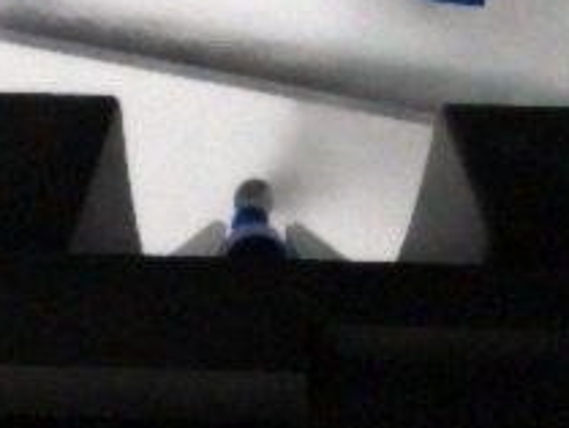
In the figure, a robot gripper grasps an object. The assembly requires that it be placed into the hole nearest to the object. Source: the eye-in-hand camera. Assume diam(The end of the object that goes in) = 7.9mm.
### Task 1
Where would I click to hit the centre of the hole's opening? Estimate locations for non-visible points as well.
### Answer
(254, 200)
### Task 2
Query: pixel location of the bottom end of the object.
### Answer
(249, 225)
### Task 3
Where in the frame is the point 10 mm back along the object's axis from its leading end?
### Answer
(252, 241)
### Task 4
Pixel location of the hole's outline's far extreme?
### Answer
(259, 222)
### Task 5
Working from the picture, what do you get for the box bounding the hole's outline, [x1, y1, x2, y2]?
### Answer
[234, 178, 275, 222]
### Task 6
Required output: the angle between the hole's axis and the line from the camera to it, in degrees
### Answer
20.0
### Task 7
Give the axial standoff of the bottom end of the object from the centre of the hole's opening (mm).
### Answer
7.3
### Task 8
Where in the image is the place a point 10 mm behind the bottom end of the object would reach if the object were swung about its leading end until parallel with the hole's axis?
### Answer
(253, 246)
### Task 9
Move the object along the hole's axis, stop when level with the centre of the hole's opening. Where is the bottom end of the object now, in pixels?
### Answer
(247, 212)
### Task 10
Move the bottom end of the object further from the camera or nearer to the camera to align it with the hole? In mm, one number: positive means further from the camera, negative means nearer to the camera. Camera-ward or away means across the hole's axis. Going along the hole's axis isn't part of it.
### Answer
-2.0
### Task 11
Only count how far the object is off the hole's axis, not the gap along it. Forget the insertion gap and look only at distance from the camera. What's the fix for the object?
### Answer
Move it toward the camera.
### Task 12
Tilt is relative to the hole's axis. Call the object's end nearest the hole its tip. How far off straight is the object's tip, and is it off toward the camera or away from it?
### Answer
5.9°, away from the camera
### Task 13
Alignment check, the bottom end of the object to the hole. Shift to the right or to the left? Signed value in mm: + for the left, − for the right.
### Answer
-2.1
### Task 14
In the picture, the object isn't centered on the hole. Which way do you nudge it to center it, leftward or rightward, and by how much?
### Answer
Rightward, 2.1 mm
